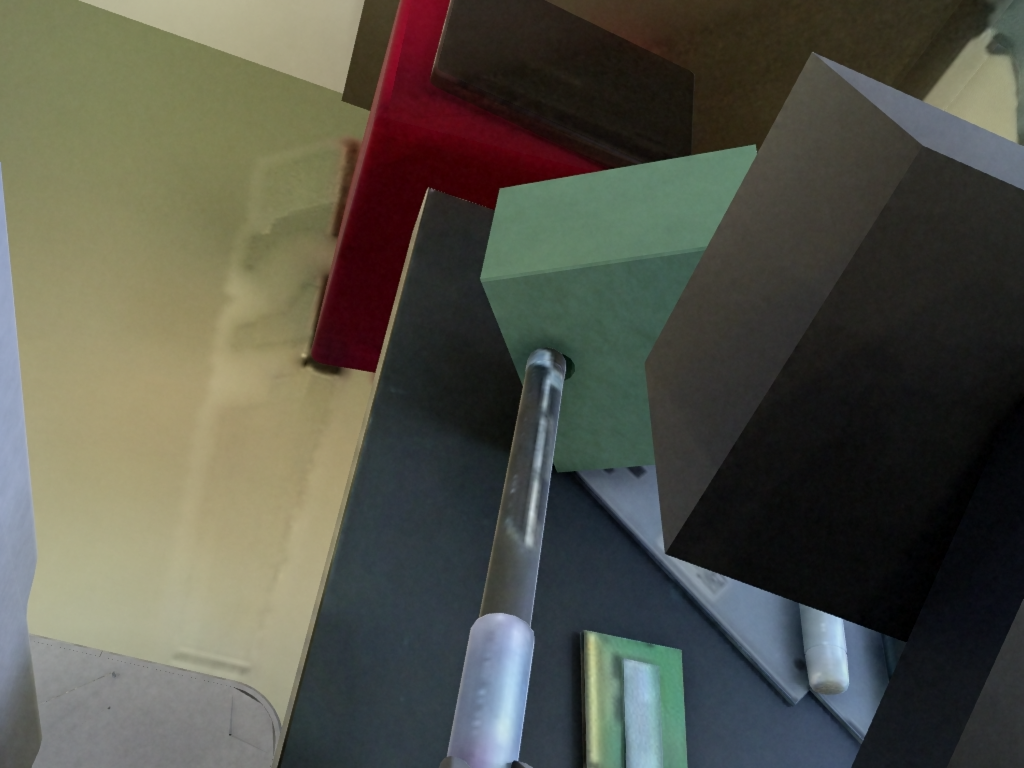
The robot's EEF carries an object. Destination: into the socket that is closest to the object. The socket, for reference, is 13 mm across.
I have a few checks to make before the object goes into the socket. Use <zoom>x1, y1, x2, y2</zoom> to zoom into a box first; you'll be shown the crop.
<zoom>460, 240, 700, 480</zoom>
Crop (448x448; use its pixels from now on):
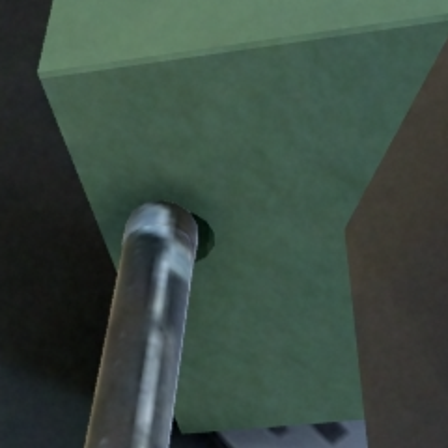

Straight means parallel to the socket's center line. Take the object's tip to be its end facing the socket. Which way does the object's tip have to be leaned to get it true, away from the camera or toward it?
Toward

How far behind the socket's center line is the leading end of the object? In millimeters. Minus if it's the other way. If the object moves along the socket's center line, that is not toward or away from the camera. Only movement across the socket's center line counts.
-5

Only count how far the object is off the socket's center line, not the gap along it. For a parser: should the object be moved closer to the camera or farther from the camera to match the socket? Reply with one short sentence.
It should be moved farther from the camera.
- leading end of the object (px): (162, 227)
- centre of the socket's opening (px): (173, 237)
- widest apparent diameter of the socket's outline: 81 px
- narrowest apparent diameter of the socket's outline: 56 px
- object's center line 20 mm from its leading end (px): (149, 308)
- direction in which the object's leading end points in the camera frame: [0.12, -0.60, 0.79]
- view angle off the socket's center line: 46 degrees
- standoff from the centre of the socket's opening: 3 mm
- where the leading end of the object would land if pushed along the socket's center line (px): (164, 212)
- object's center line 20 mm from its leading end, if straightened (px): (149, 326)
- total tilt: 10 degrees
